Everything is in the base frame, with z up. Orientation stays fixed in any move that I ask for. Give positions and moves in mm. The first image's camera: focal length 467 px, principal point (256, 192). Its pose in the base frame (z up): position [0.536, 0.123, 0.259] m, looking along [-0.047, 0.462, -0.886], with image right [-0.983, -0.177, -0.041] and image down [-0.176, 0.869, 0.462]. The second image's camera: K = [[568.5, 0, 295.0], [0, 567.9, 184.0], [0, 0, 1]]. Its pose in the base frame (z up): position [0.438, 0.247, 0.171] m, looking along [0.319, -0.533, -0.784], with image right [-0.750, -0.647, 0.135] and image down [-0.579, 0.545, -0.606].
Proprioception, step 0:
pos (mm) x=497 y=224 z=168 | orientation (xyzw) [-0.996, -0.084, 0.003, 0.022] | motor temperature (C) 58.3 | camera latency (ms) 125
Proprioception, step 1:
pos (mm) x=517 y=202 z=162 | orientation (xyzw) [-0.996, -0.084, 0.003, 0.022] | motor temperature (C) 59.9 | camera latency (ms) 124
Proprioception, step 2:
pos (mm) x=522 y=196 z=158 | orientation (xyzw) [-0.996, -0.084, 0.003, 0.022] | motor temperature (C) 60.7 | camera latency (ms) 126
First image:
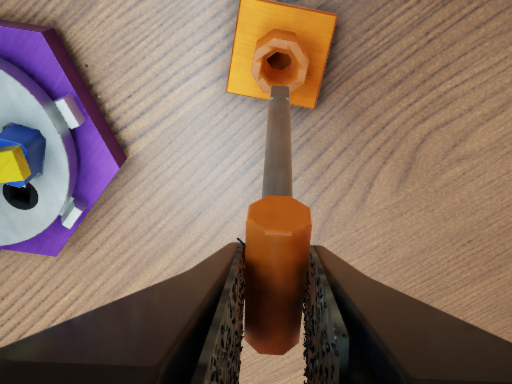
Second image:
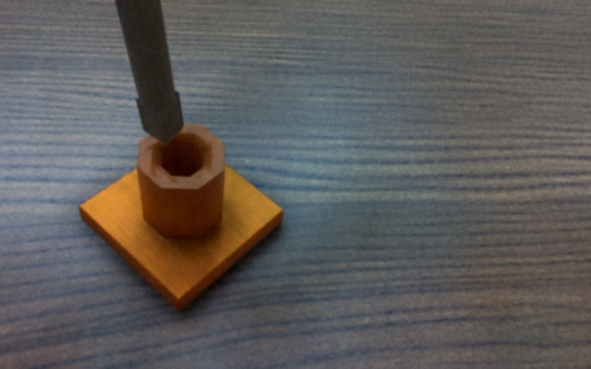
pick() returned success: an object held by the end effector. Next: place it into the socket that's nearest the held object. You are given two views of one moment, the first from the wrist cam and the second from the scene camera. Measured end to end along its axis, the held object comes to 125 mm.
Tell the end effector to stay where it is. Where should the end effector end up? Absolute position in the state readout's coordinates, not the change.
x=522 y=196 z=158
